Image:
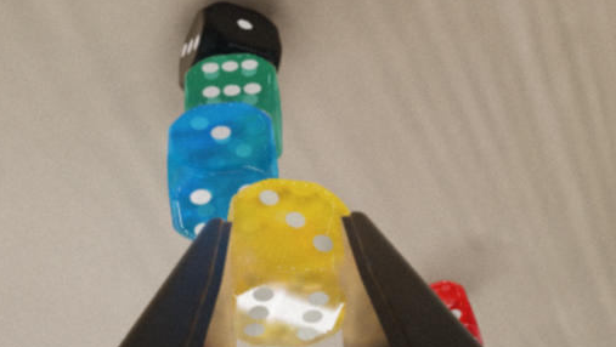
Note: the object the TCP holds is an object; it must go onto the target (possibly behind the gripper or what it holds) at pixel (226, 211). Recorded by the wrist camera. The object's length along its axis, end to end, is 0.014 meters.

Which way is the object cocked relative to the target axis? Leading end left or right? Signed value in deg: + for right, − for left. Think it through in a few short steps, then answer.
Leading end at (282, 215)
10 mm back along its center line: (284, 283)
If it were straight, that would be at (292, 283)
The difference has a component of 7.7 px left
At about 8.84 px/mm, that's 7.7 / 8.84 = 0.9 mm
Its rear end leans asin(0.9 / 10) = 5° that way, so its leading end points right
So: +5
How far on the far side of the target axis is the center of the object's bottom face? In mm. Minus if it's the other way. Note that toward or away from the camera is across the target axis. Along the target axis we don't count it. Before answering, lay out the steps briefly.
Leading end at (282, 215), target at (226, 211)
Gap along the axis ≈ 2.2 mm
Pushed straight on, it lands at (280, 202)
Its miss has a component of 1.1 px towards the camera
Scale that way ≈ 5.54 px/mm
Offset = 1.1 / 5.54 = 0.2 mm
So: -0.2
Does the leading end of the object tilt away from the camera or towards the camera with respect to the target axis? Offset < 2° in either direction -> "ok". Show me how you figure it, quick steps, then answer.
If it were straight, the object would be seen about 48° from end-on
It's seen about 47° from end-on
Its rear end leans 48 - 47 = 1° towards the camera, so its leading end points away from the camera
So: ok
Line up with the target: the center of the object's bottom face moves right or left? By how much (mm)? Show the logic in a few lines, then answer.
Leading end at (282, 215), target at (226, 211)
Gap along the axis ≈ 2.2 mm
Pushed straight on, it lands at (280, 202)
Its miss has a component of 55.0 px right
Scale that way ≈ 7.9 px/mm
Offset = 55.0 / 7.9 = 7.0 mm
So: 7.0 mm left
